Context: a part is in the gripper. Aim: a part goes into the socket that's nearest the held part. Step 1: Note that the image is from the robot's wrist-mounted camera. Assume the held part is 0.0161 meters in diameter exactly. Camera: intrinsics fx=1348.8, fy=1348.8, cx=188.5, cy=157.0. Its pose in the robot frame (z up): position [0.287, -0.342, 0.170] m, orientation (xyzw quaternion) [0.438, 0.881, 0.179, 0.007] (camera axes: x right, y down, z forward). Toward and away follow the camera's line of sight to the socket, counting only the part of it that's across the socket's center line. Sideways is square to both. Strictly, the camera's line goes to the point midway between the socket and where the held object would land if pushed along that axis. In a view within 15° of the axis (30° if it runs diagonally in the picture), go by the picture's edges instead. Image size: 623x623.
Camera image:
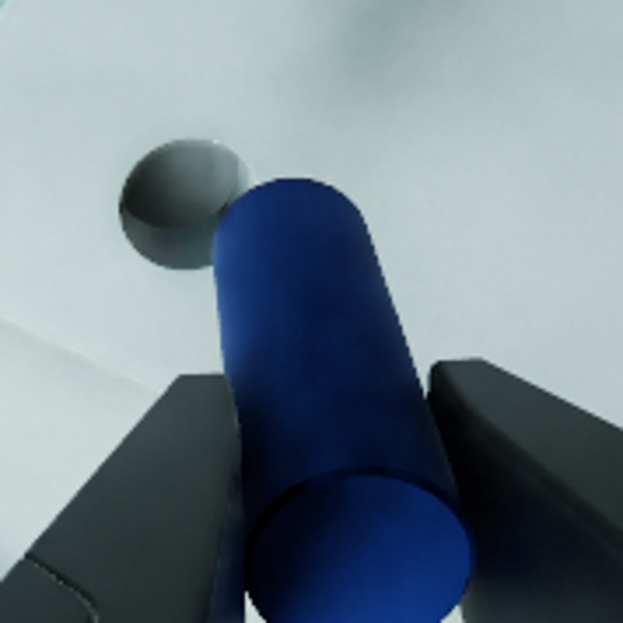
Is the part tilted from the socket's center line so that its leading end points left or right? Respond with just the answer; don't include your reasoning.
right

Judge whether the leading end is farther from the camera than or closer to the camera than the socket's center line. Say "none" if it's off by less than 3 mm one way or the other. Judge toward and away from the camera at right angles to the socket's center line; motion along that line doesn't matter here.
none

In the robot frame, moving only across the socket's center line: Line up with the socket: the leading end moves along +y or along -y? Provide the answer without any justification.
-y

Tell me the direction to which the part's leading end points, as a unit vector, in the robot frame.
[-0.12, 0.05, -0.99]

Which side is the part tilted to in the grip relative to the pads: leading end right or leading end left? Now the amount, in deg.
1 degree right

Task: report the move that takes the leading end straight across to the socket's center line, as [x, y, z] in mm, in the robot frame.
[7.8, -2.3, 0.0]

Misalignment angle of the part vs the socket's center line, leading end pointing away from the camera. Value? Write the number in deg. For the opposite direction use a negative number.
-1

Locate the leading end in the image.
(290, 247)

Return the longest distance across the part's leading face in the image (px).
158

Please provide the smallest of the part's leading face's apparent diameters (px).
140

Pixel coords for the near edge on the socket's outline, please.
(160, 146)

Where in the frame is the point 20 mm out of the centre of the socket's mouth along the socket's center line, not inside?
(217, 272)

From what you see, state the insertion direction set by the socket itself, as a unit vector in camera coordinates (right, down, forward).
[-0.14, -0.32, 0.94]

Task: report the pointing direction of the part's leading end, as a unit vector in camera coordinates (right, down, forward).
[-0.03, -0.38, 0.92]

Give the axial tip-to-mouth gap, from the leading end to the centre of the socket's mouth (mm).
25.3

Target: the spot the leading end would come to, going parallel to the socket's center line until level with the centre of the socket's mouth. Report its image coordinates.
(245, 166)
